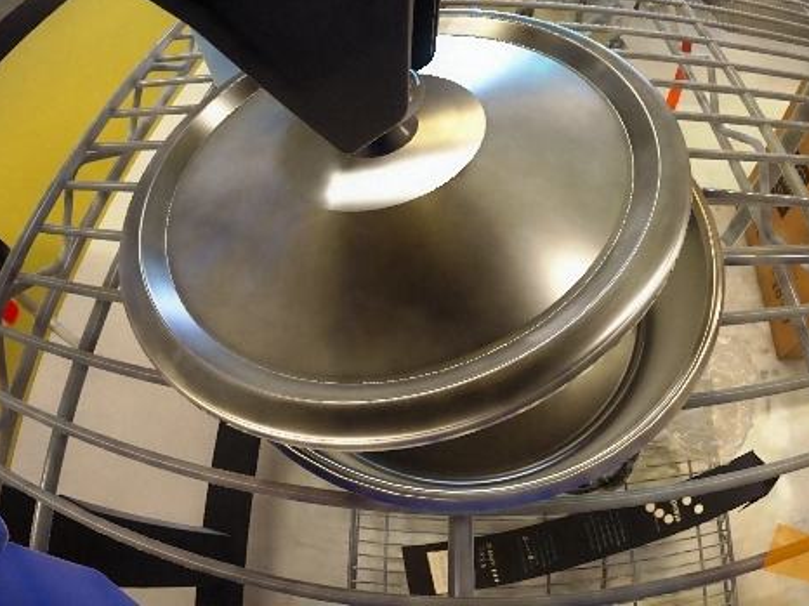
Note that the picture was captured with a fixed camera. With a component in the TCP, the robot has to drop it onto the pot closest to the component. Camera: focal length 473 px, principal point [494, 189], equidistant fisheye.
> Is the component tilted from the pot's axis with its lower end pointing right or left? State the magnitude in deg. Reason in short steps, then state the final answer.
Lower end at [383, 151]
10 mm back along its center line: [370, 103]
If it were straight, that would be at [376, 104]
The difference has a component of 6.2 px left
At about 6.35 px/mm, that's 6.2 / 6.35 = 1.0 mm
Its top leans asin(1.0 / 10) = 6° that way, so its lower end points right
Answer: right, 6°
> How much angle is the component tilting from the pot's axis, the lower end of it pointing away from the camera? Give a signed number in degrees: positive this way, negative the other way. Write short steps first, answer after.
Lower end at [383, 151]
10 mm back along its center line: [370, 103]
If it were straight, that would be at [376, 104]
The difference has a component of 2.3 px away from the camera
At about 3.87 px/mm, that's 2.3 / 3.87 = 0.6 mm
Its top leans asin(0.6 / 10) = 3° that way, so its lower end points towards the camera
Answer: -3
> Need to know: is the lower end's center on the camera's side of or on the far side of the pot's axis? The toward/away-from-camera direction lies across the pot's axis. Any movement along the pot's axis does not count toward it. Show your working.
Lower end at [383, 151], pot at [458, 210]
Gap along the axis ≈ 9.9 mm
Pushed straight on, it lands at [389, 190]
Its miss has a component of 26.3 px away from the camera
Scale that way ≈ 4.19 px/mm
Offset = 26.3 / 4.19 = 6.3 mm
Answer: far side
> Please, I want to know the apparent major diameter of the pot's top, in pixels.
534 px
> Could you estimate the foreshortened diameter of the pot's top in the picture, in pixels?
449 px
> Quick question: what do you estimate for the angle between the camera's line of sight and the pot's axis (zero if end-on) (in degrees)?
40°
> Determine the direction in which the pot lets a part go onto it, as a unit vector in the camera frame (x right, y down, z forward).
[-0.05, 0.67, 0.74]
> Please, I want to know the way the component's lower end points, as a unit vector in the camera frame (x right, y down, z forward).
[0.06, 0.70, 0.71]
